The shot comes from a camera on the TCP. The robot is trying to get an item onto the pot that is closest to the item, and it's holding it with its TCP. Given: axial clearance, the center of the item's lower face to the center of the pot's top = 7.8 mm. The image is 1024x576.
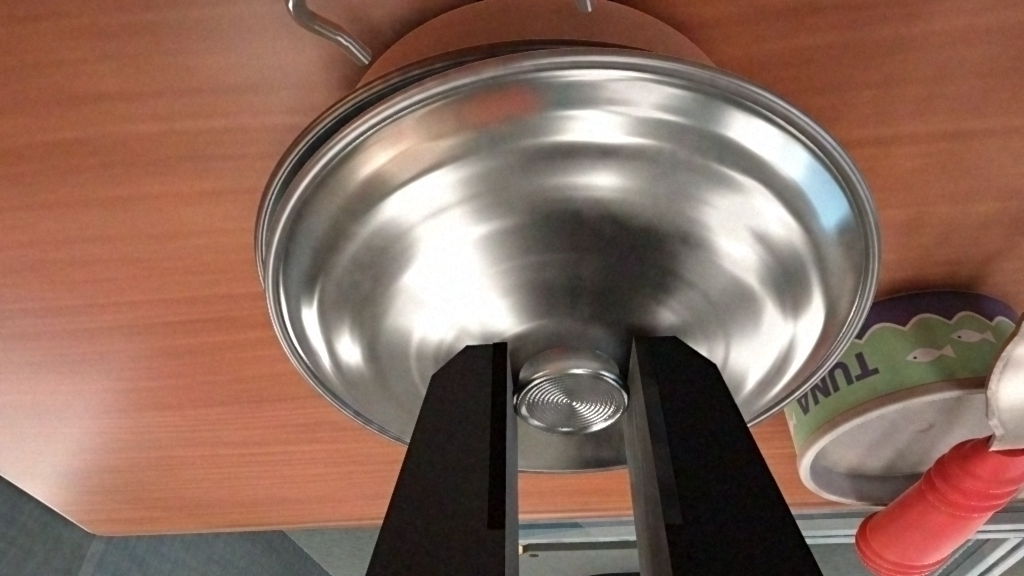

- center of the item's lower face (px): (564, 317)
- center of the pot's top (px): (541, 302)
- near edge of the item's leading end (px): (561, 43)
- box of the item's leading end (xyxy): [270, 42, 871, 460]
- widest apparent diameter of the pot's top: 586 px
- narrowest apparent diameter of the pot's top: 390 px
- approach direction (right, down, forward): [0.02, -0.76, 0.65]
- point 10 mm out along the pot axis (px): (542, 348)
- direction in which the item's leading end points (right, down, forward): [0.00, -0.72, 0.69]
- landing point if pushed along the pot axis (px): (563, 281)
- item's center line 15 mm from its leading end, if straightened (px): (568, 396)

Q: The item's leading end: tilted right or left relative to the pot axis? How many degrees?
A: left, 1°

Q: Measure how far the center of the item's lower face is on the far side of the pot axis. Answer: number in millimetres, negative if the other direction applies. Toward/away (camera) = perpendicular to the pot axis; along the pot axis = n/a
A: -5

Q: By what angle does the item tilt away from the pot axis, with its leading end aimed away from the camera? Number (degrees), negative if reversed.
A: +3

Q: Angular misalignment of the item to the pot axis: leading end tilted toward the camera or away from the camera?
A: away
